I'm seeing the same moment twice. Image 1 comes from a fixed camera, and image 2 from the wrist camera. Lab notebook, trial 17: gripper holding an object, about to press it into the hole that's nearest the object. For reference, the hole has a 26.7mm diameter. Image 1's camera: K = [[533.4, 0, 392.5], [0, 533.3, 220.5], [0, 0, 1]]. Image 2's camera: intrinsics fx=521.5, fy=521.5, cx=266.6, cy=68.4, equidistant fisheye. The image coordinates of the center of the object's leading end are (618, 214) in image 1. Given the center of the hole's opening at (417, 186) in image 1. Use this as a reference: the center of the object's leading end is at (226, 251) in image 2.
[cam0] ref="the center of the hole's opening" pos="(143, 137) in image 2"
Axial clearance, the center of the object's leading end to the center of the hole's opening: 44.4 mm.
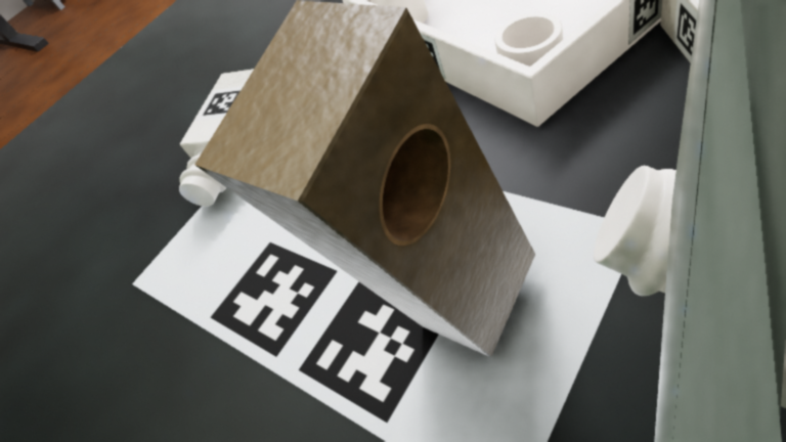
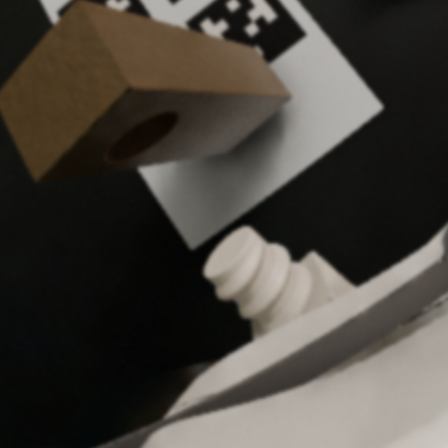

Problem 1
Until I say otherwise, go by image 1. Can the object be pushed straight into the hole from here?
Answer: Not yet. Swing the object's back end 9 degrees toward the top of the picture and 24 degrees toward the viewer, pivoting on its leading end. Shift the object 5.0 mm toward the bottom of the picture and 1.7 mm away from the viewer. Then push it straight in.
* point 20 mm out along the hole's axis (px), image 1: (495, 207)
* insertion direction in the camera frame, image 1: [-0.80, -0.27, 0.54]
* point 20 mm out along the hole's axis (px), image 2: (177, 189)
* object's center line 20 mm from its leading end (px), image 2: (273, 291)
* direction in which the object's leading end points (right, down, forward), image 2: [-0.69, -0.71, -0.15]
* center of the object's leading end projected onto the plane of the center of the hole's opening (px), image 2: (145, 130)
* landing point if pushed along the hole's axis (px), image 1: (419, 164)
